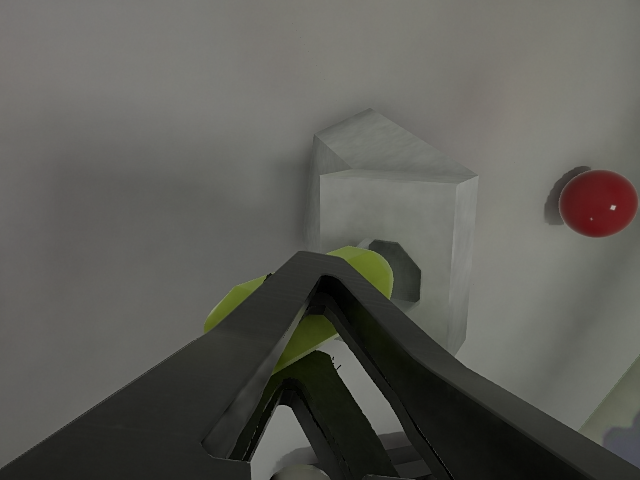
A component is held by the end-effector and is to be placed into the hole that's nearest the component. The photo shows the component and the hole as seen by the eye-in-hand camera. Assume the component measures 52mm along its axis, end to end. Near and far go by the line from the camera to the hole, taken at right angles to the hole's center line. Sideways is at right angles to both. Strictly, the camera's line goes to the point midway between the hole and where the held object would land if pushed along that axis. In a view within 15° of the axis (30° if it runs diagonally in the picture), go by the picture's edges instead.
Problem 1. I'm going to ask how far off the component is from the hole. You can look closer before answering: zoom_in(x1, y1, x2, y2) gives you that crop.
zoom_in(280, 190, 430, 340)
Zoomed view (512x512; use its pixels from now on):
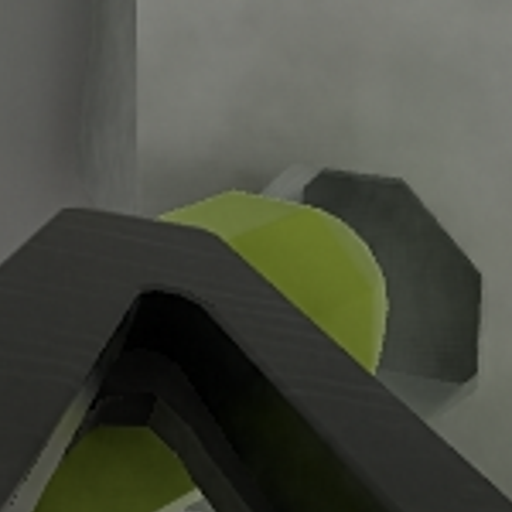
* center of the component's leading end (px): (320, 289)
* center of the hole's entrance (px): (342, 308)
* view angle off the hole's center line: 30.1°
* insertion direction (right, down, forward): [0.52, -0.22, 0.83]
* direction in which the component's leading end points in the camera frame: [0.65, -0.21, 0.73]
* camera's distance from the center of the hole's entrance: 12.9 cm
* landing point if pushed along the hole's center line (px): (326, 285)
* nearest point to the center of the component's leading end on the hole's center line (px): (336, 312)
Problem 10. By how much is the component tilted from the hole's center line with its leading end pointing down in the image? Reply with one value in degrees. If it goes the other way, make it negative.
5.3
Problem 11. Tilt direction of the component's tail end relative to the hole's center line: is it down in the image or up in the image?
up
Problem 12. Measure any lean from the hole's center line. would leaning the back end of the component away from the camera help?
no
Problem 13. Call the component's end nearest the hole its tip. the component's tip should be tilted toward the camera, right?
no
